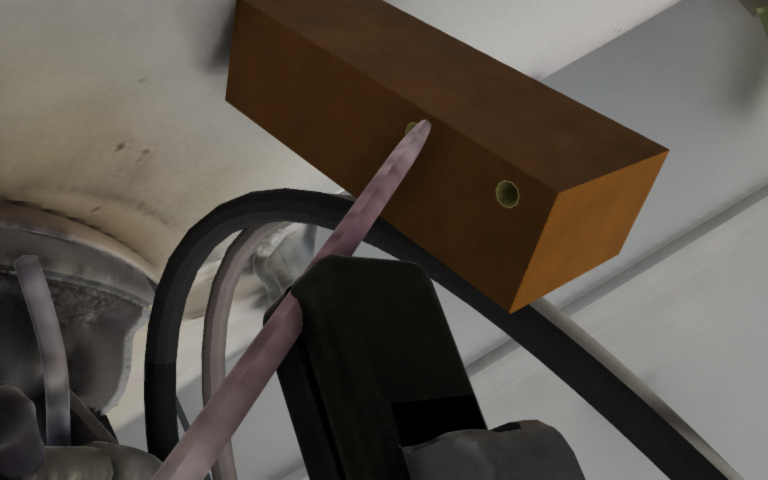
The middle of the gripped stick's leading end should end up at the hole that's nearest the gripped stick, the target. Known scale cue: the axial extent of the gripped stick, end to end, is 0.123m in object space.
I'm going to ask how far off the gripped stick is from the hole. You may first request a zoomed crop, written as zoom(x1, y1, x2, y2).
zoom(290, 10, 510, 230)
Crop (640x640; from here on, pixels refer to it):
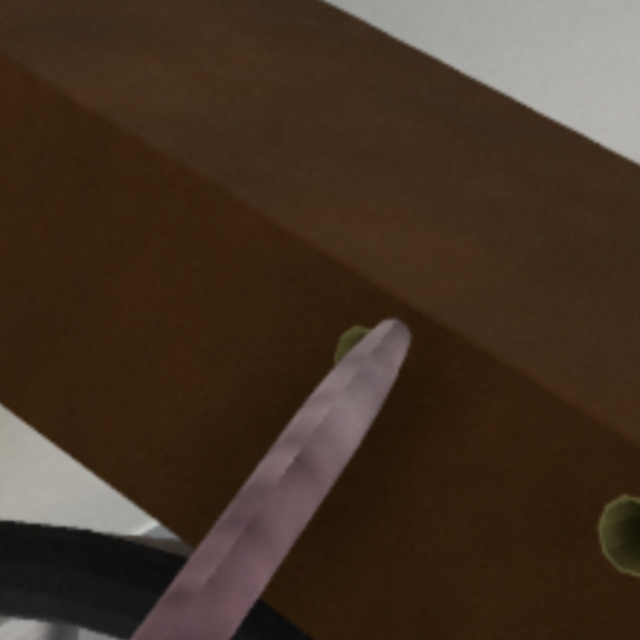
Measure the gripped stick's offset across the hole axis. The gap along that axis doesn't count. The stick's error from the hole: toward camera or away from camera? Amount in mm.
Toward camera, 6.8 mm.
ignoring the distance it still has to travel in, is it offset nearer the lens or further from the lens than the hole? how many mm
nearer the lens, 6.8 mm
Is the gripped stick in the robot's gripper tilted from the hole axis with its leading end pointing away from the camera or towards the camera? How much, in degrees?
Away, 21°
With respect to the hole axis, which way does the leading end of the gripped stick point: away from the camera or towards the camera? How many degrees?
Away, 21°
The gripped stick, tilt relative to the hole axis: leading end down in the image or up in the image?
Up
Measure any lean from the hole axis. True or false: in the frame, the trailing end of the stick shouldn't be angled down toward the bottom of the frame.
True
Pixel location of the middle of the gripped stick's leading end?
(393, 336)
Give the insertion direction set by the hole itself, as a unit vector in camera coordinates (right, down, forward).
[0.70, -0.25, 0.67]
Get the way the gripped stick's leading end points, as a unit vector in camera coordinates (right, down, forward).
[0.32, -0.52, 0.79]
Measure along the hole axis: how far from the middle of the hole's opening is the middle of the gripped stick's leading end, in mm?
3.6 mm
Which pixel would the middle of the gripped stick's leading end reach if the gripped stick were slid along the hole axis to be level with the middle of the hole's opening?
(427, 328)
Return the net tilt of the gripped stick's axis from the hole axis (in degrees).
28°
